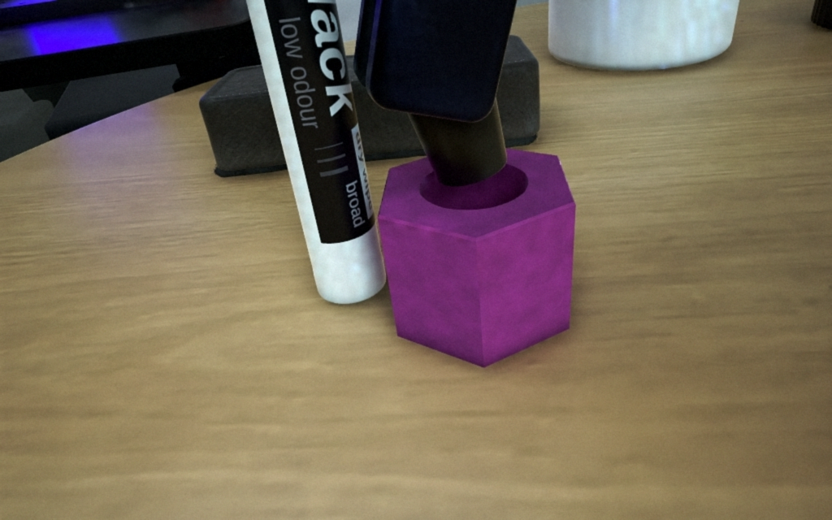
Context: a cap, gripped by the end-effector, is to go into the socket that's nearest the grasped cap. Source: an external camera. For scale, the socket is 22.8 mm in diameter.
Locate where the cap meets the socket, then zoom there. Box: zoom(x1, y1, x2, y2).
zoom(400, 50, 590, 240)
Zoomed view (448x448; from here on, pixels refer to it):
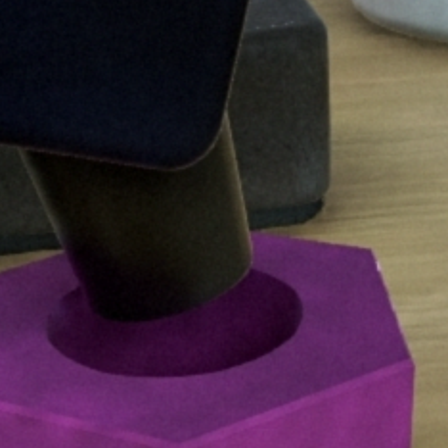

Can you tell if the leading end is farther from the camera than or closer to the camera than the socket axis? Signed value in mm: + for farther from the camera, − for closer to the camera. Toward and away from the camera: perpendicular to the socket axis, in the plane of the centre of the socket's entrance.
0.4

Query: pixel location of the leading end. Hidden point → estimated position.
(170, 279)

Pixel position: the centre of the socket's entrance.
(173, 315)

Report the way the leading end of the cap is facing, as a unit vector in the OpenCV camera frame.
[0.33, 0.80, 0.51]

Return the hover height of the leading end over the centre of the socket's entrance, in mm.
3.2

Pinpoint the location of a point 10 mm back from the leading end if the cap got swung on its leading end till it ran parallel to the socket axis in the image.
(163, 170)

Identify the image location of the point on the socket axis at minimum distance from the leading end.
(171, 281)
